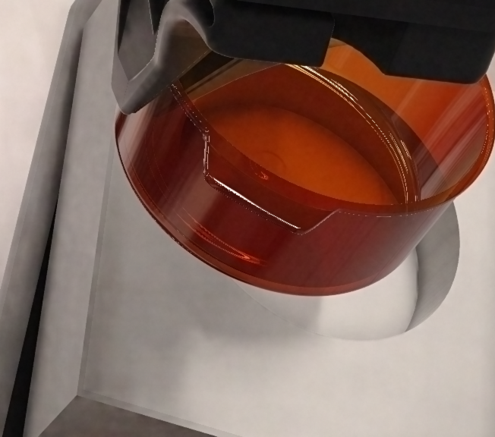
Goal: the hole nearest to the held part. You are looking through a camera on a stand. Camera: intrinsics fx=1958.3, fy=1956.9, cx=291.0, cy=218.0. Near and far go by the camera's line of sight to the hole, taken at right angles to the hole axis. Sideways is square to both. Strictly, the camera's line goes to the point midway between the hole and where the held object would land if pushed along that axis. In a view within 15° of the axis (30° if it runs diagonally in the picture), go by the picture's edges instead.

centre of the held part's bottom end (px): (267, 166)
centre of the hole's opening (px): (323, 196)
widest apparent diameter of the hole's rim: 319 px
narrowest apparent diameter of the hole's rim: 232 px
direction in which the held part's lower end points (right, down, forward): [-0.38, 0.60, 0.71]
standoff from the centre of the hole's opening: 20.1 mm
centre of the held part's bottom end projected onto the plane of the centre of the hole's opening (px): (231, 206)
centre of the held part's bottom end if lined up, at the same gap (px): (361, 157)
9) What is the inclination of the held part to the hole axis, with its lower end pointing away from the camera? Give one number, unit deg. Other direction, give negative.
-2
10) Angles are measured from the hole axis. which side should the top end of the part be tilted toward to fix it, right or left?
right
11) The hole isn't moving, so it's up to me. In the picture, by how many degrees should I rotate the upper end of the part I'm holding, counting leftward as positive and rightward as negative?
-8°
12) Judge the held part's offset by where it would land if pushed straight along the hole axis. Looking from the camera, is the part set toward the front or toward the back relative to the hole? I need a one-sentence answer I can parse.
It is set toward the front.
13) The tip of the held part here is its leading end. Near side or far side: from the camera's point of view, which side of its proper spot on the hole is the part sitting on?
Near side
